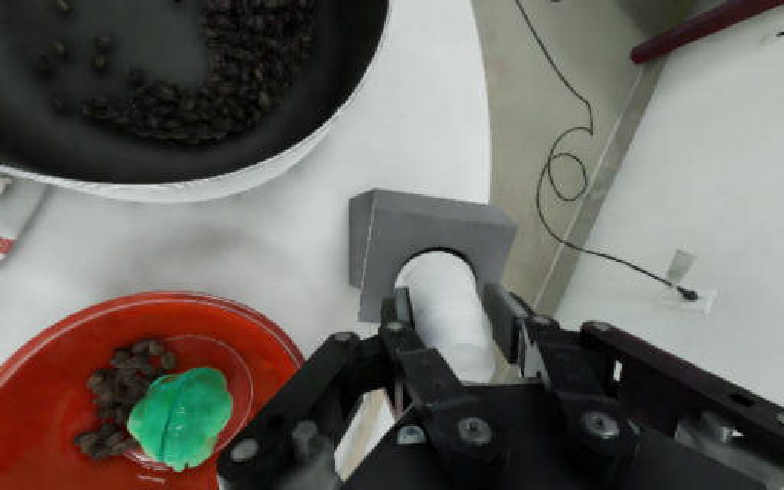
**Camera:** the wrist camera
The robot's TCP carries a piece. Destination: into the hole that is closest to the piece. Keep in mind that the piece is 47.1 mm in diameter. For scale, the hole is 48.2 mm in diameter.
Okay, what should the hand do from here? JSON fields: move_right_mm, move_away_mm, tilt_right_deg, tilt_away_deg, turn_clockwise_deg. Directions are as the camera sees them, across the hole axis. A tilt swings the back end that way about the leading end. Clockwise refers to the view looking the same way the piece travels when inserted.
{"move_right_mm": 2.0, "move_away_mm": -1.2, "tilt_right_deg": -1, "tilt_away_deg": 4, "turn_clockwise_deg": 0}
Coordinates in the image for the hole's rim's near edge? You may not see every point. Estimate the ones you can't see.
(426, 248)
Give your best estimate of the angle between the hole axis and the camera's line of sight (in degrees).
32°
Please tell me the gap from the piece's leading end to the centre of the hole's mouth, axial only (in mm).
2.6 mm
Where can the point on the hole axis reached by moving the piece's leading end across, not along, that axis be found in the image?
(437, 285)
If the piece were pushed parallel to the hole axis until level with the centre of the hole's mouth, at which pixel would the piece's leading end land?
(433, 286)
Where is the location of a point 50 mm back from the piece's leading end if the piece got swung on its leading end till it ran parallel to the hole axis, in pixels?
(450, 346)
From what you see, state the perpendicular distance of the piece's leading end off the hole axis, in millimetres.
2.4 mm
